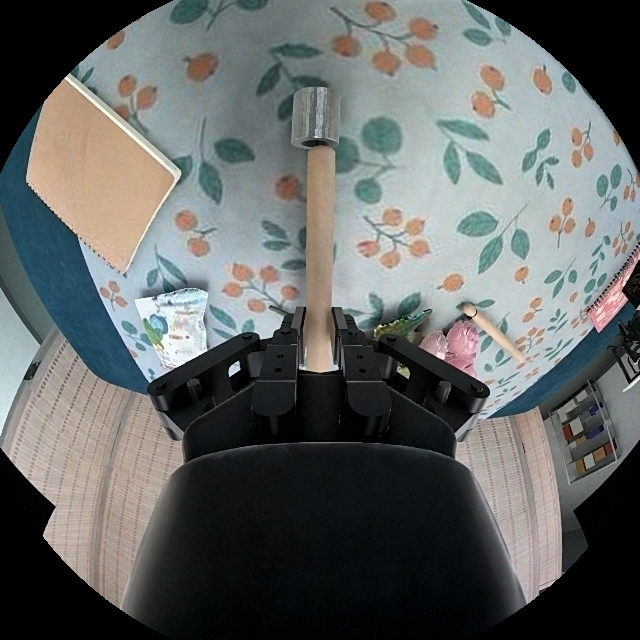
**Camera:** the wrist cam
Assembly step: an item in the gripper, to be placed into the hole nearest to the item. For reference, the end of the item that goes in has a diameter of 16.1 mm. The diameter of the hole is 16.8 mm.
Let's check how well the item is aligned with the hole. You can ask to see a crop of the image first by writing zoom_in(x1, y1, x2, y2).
zoom_in(270, 110, 390, 230)
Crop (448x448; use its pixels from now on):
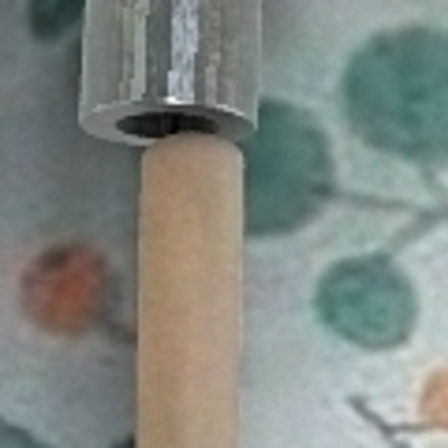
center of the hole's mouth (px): (168, 126)
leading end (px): (193, 137)
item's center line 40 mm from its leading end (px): (188, 372)
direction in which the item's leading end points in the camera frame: [0.02, -0.93, -0.37]
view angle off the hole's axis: 74°
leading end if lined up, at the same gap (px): (167, 137)
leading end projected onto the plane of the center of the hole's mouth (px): (193, 127)
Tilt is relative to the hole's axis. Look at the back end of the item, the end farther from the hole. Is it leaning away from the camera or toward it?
Toward it
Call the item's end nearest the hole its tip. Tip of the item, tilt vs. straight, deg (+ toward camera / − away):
-4°
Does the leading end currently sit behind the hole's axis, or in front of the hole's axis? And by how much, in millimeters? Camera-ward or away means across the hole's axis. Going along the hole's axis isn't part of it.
Can't tell exactly from this view: somewhere between 5.0 mm in front and 6.0 mm behind. A closer look or another angle would help.
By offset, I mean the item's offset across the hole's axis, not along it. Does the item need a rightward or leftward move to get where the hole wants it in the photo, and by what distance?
Leftward, 4.0 mm
